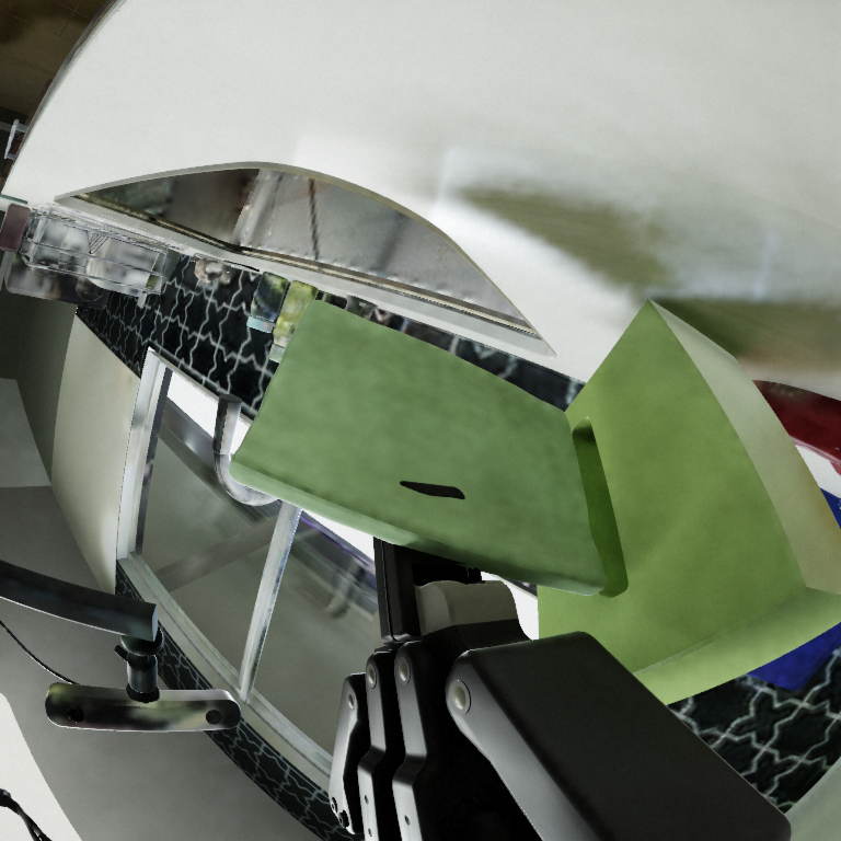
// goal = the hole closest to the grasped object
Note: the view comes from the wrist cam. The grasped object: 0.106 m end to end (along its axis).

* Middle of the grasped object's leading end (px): [578, 496]
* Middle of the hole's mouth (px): [593, 499]
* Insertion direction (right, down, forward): [0.93, 0.34, 0.15]
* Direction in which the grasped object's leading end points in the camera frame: [0.89, 0.37, 0.26]
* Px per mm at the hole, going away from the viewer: 1.6
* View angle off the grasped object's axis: 51°
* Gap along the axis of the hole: 6.7 mm
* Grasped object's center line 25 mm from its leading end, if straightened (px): [516, 475]
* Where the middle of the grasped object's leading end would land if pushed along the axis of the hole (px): [593, 501]
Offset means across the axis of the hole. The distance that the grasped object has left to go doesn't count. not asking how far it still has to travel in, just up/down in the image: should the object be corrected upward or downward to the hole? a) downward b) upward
b
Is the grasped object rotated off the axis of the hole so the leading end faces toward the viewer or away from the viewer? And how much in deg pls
6° away
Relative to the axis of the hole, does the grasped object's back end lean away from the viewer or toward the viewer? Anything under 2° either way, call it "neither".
Toward
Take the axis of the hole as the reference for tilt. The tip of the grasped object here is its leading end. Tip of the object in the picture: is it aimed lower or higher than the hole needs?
lower
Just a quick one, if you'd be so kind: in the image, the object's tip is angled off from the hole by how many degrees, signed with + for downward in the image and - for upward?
+2°
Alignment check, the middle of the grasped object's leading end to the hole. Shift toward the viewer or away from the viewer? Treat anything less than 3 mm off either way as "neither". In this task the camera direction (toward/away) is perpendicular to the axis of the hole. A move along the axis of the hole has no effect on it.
neither
